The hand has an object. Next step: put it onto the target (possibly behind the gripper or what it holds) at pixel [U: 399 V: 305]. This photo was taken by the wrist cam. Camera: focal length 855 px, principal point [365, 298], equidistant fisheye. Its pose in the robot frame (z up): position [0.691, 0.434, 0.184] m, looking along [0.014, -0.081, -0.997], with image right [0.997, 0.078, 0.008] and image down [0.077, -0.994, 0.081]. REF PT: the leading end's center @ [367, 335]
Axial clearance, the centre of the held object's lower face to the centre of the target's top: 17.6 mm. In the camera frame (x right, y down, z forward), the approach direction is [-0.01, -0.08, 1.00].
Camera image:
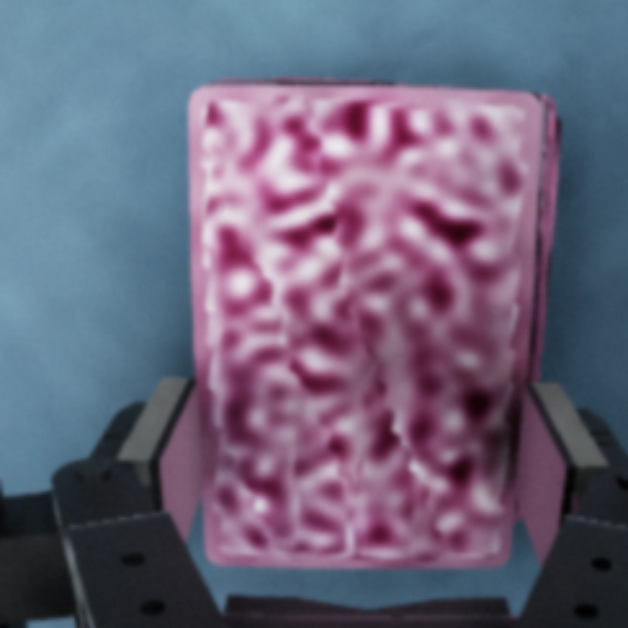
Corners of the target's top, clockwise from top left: [265, 74], [557, 94], [525, 524], [244, 511]
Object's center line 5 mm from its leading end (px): [367, 343]
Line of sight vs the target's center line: 6°
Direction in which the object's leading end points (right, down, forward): [-0.02, -0.24, 0.97]
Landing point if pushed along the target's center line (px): [366, 324]
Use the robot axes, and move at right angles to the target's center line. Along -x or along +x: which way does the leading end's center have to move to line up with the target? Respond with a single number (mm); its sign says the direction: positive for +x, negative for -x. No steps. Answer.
6.5
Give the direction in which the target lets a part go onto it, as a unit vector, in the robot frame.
[0.00, 0.00, -1.00]
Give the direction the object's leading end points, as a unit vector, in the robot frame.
[-0.02, 0.16, -0.99]
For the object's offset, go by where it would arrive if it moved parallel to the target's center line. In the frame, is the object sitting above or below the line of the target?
Below
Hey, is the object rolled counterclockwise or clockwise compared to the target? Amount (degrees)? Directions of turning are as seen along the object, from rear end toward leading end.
Counterclockwise, 1°
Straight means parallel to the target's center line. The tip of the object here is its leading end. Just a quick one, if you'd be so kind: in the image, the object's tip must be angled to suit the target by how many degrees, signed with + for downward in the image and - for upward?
+9°
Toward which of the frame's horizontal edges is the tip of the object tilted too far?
Toward the top edge
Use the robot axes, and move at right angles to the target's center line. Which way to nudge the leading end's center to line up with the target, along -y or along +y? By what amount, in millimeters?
+y, 4.3 mm
